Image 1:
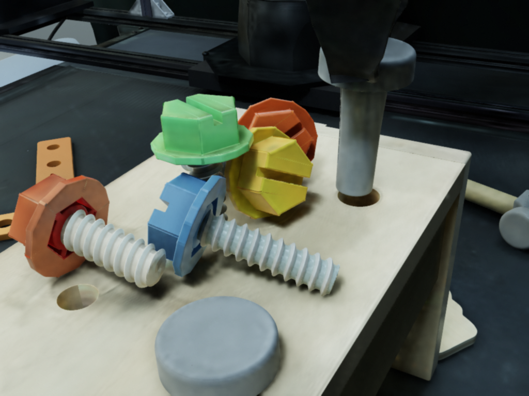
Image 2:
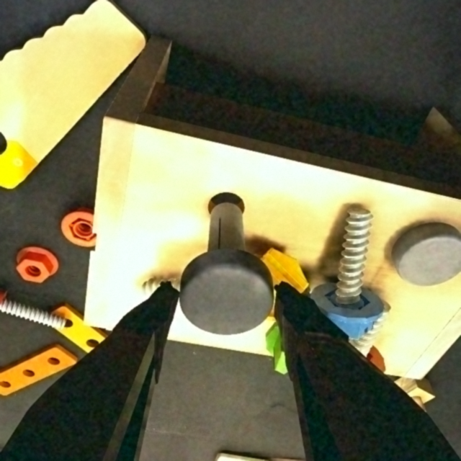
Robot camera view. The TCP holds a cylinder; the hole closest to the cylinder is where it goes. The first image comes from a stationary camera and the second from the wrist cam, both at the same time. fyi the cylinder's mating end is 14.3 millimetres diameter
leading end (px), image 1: [354, 187]
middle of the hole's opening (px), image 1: [358, 195]
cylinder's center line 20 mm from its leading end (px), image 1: [358, 140]
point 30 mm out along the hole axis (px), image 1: [362, 124]
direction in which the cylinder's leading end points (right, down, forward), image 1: [-0.01, 0.85, 0.52]
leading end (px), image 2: [226, 215]
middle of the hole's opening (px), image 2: [226, 207]
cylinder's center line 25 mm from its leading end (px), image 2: [226, 250]
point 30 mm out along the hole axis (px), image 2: [226, 251]
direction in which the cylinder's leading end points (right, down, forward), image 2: [-0.01, -0.57, 0.82]
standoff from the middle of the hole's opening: 3.4 mm
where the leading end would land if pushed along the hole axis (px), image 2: [226, 211]
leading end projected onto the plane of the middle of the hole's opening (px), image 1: [353, 195]

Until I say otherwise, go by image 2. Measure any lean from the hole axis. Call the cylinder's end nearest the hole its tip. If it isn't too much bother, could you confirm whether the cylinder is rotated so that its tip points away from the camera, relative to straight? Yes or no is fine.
Yes

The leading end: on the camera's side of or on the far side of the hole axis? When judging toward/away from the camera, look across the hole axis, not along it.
far side
